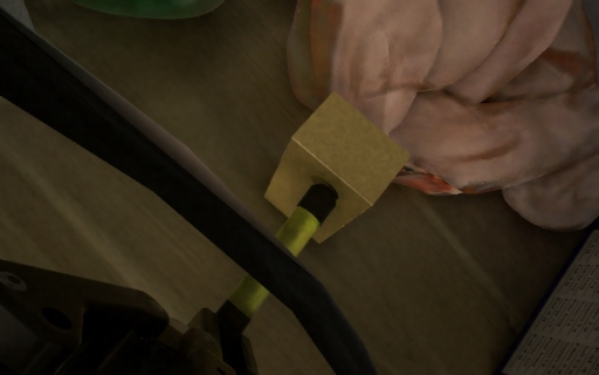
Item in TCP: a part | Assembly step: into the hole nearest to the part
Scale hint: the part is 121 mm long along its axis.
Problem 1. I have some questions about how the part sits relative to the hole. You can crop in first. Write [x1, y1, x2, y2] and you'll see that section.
[270, 140, 390, 260]
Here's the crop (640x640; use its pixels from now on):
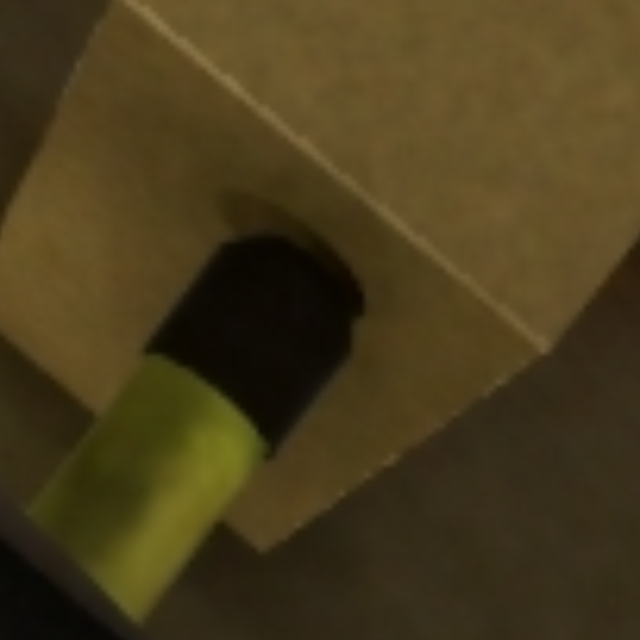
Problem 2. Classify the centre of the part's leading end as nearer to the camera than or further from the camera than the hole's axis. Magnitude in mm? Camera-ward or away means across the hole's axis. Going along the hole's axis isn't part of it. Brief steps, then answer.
Leading end at (309, 270), hole at (291, 252)
Gap along the axis ≈ 3.3 mm
Pushed straight in, it lands at (333, 241)
Its miss has a component of 35.3 px nearer to the camera
Scale that way ≈ 4.8 px/mm
Offset = 35.3 / 4.8 = 7.4 mm
=> 7.4 mm nearer
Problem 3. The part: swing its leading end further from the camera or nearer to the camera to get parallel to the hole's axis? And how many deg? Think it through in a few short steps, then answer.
If it were straight, the part would be seen about 68° from end-on
It's seen about 73° from end-on
Its rear end leans 73 - 68 = 5° further from the camera, so its leading end points nearer to the camera
=> 5° further
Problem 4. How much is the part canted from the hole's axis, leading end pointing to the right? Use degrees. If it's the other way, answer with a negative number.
0
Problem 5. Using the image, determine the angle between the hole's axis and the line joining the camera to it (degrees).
68
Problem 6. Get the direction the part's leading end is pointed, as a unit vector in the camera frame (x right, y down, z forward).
[0.63, -0.73, 0.26]
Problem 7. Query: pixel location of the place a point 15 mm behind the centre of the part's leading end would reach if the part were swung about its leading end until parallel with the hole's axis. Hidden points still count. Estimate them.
(191, 409)
